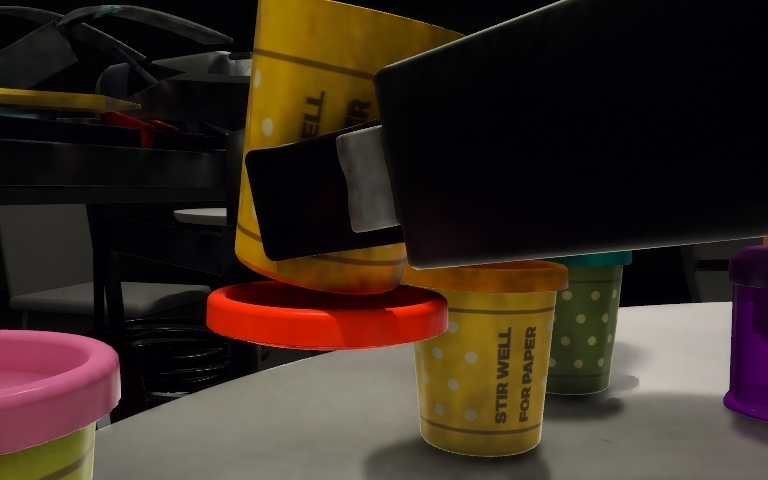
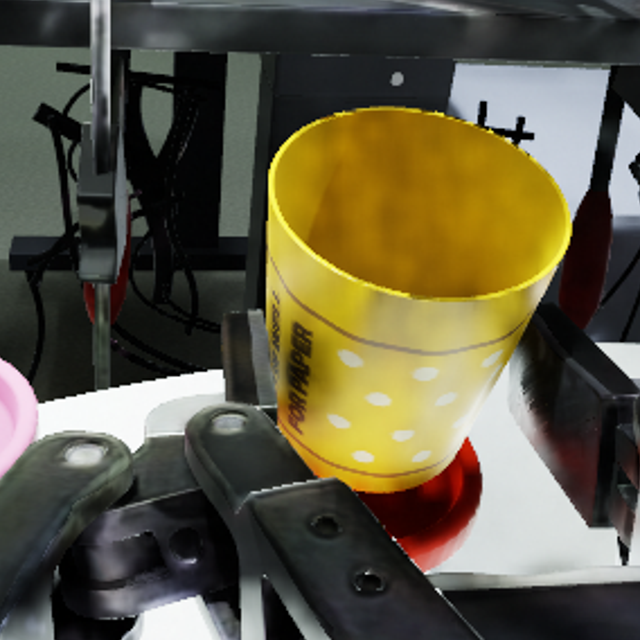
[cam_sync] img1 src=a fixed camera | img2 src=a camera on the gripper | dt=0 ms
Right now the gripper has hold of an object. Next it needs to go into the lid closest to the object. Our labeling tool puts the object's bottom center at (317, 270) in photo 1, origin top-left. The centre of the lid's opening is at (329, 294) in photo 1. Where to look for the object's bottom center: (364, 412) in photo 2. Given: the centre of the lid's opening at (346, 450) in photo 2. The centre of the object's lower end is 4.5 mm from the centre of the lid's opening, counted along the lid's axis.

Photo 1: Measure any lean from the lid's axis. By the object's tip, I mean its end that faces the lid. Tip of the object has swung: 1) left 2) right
1

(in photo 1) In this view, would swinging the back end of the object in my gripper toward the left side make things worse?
No

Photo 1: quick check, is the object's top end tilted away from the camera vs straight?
no

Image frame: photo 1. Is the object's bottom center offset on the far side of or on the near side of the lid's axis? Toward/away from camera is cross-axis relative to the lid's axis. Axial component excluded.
Far side
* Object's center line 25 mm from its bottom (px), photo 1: (340, 159)
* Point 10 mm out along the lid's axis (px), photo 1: (329, 247)
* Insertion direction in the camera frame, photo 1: [-0.01, 1.00, 0.07]
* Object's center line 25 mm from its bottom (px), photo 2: (386, 324)
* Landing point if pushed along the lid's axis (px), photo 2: (361, 430)
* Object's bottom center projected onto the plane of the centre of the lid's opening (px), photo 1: (317, 290)

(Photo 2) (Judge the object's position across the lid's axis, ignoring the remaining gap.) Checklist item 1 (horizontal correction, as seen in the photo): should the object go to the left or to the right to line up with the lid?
Left

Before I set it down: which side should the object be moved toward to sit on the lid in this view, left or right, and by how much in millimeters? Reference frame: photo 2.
Left, 2 millimeters

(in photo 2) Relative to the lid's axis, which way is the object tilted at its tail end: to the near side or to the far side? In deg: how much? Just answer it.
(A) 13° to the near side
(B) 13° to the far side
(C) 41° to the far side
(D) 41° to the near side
A

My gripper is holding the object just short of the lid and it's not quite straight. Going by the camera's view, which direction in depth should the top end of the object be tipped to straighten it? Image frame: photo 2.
Away from the camera

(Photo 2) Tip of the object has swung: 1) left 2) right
1

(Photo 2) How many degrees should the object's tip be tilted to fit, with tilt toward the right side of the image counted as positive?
3°
